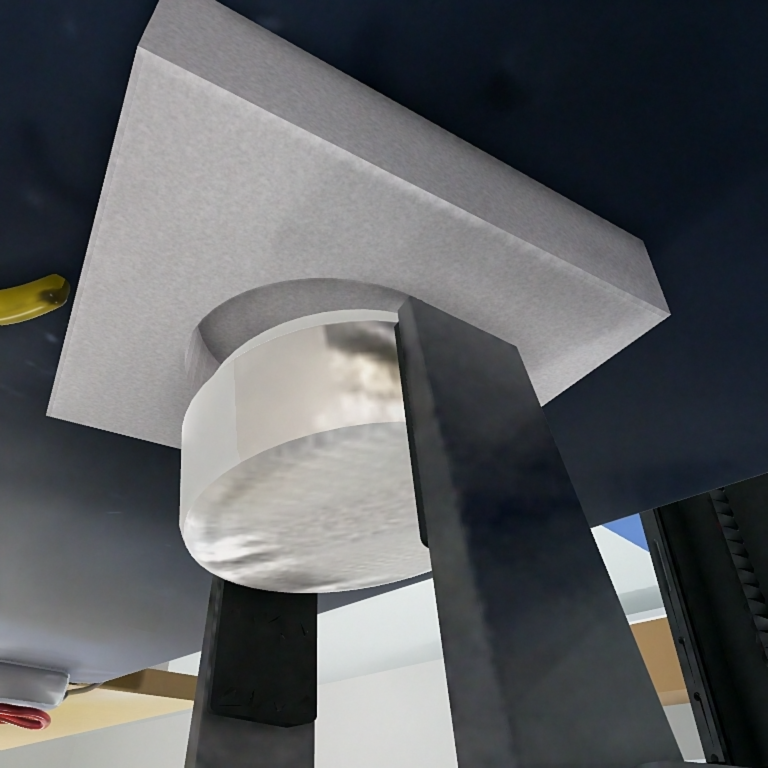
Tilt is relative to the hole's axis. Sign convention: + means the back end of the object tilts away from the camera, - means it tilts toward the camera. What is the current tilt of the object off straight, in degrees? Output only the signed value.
-4
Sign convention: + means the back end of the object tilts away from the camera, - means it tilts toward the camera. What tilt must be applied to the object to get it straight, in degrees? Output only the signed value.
+4
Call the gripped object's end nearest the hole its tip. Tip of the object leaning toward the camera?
No
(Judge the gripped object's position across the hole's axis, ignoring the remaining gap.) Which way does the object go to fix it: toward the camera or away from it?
Away from the camera, 5.9 mm.
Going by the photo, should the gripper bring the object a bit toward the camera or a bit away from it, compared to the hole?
A bit away from the camera, 5.9 mm.
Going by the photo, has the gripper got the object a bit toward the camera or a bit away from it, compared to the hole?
A bit toward the camera, 5.9 mm.
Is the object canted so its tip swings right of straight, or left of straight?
Left
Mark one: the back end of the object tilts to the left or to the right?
right
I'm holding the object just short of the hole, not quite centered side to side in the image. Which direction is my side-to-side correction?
Leftward.
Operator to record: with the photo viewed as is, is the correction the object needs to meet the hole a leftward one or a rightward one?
Leftward
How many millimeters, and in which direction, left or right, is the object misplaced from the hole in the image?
2.5 mm, right
